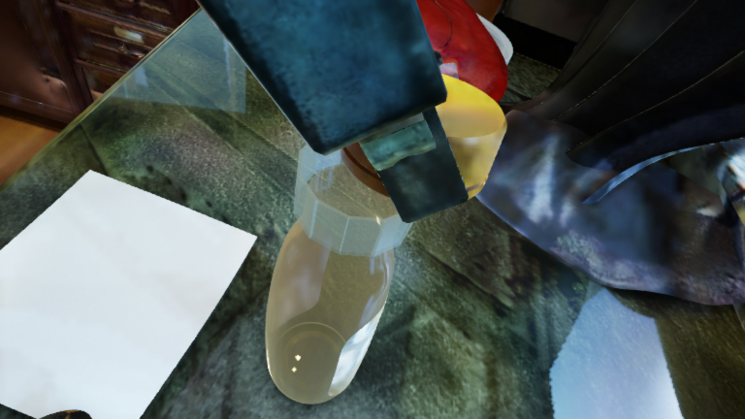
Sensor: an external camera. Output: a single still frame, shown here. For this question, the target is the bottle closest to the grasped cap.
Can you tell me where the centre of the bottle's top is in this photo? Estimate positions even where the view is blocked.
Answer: (363, 170)

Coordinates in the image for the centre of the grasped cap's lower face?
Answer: (412, 159)

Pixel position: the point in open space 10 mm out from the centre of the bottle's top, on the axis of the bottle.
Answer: (369, 149)

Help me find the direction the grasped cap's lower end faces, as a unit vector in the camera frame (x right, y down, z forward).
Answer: [-0.17, 0.77, 0.62]

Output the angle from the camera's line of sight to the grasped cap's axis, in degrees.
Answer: 59.5°

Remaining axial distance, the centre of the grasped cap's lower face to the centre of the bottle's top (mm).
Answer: 7.8 mm

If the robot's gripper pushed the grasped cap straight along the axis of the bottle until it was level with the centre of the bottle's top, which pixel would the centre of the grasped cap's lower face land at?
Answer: (406, 174)

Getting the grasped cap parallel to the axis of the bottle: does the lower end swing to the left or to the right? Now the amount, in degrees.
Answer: Left, 4.0°

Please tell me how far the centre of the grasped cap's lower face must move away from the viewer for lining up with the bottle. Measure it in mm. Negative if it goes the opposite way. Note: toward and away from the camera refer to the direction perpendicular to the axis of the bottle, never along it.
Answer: -4.6

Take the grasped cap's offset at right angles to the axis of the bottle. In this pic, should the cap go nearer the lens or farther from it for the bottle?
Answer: Nearer

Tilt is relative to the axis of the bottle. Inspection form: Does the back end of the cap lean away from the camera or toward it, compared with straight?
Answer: The back end leans 9.0° away from the camera.

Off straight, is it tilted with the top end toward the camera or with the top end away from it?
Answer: Top away

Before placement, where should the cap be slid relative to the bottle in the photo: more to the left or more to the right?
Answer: It should be slid more to the left.

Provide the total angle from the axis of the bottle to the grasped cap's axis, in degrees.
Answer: 9.9°
